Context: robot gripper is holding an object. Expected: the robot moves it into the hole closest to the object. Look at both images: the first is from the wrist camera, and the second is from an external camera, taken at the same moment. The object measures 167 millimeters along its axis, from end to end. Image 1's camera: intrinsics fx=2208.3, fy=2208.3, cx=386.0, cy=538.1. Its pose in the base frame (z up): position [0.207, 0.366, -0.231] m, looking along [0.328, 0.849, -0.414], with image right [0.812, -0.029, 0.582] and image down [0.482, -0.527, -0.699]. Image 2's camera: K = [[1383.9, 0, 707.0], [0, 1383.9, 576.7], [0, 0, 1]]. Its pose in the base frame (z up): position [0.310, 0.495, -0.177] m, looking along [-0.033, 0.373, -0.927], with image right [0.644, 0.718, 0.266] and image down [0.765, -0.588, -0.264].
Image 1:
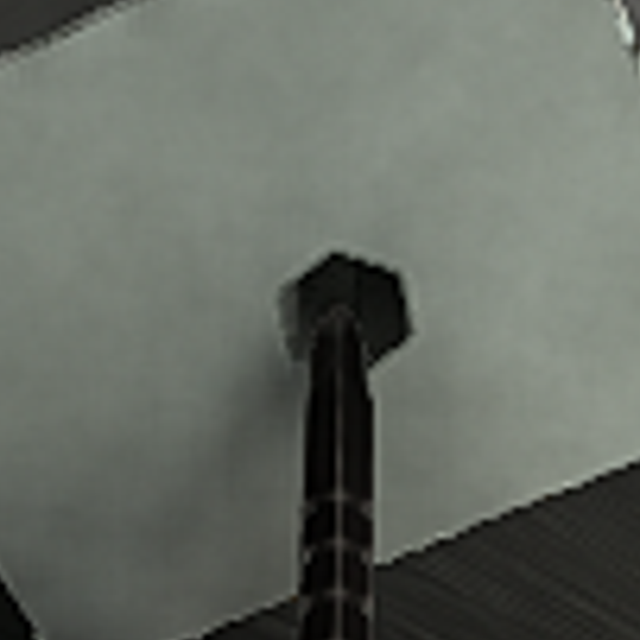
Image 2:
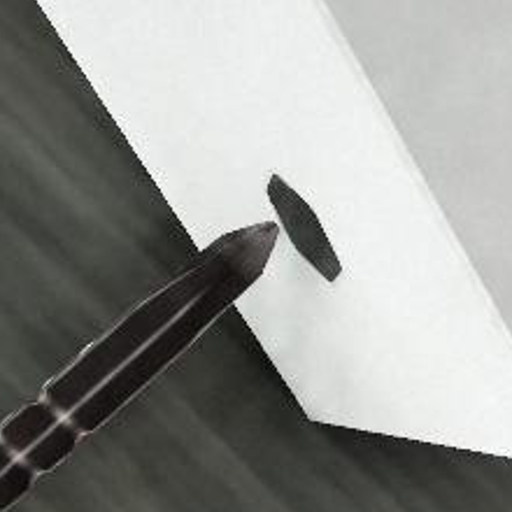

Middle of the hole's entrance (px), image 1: [346, 314]
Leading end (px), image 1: [341, 308]
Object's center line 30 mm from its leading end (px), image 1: [335, 562]
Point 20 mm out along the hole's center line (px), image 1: [349, 428]
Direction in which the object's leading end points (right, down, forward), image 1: [0.00, -0.70, 0.71]
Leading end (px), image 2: [275, 224]
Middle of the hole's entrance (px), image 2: [303, 229]
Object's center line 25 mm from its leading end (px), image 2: [67, 409]
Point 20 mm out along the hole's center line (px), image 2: [116, 341]
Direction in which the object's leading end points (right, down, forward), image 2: [0.68, -0.71, 0.19]
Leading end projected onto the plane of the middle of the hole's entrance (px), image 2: [294, 213]
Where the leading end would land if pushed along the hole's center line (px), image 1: [340, 297]
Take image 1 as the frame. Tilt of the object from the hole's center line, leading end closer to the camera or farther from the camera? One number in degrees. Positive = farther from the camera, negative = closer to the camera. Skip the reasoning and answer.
-13
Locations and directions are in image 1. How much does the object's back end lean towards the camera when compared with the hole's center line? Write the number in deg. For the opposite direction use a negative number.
-13
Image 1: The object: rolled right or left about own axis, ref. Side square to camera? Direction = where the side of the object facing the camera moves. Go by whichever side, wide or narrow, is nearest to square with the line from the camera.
Left
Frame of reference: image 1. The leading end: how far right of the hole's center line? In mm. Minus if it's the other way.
-0.4
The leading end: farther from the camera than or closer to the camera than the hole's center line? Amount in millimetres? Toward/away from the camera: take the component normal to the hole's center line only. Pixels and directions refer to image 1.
Closer, 1.6 mm
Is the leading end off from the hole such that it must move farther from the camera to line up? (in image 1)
Yes
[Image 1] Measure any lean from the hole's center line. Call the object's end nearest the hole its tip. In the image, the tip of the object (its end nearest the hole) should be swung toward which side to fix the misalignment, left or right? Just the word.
left
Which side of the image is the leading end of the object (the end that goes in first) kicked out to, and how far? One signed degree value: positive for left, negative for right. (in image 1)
-2°
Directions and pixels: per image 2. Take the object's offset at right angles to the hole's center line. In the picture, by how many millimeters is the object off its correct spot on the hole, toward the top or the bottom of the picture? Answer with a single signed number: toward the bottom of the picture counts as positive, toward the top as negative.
-1.6 mm
